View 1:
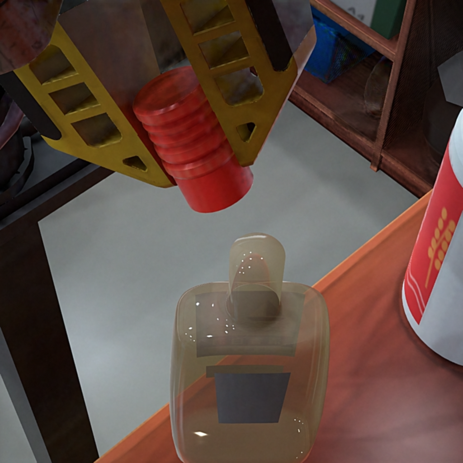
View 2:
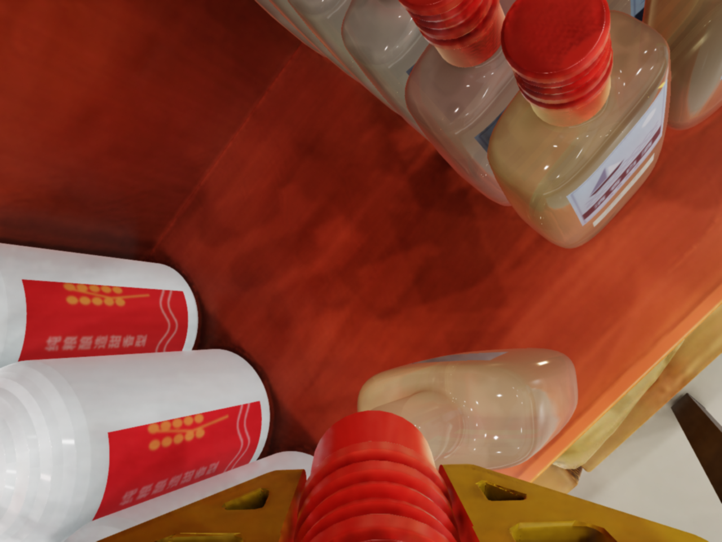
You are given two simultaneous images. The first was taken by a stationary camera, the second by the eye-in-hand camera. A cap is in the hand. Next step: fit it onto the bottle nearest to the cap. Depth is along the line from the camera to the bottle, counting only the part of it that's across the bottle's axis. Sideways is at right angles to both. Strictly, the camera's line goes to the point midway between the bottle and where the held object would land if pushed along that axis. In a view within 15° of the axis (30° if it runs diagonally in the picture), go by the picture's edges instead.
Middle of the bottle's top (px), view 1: (257, 255)
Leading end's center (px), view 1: (221, 190)
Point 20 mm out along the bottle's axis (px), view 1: (260, 218)
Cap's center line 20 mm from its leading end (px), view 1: (193, 136)
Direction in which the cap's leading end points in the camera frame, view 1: [0.38, 0.73, 0.57]
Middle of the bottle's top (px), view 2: (390, 443)
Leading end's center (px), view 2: (372, 466)
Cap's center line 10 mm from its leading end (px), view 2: (374, 497)
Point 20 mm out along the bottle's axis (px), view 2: (354, 461)
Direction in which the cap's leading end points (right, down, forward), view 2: [0.00, -0.14, 0.99]
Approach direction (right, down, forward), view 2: [0.43, 0.08, 0.90]
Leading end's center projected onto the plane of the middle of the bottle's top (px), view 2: (439, 429)
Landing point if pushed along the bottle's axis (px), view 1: (219, 263)
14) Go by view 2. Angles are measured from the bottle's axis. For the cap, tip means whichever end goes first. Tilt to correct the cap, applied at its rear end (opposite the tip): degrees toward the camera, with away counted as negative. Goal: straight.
-15.9°
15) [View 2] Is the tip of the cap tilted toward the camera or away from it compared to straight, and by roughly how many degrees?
Away from the camera, 15.9°
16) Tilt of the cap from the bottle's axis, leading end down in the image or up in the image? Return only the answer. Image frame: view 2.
Up
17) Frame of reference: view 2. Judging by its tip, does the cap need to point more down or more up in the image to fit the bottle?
down
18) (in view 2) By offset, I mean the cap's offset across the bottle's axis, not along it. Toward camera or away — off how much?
12.6 mm toward the camera.
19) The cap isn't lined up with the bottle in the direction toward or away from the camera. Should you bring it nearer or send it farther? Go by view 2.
Farther
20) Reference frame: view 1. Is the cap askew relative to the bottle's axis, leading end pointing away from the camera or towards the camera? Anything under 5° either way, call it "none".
Towards
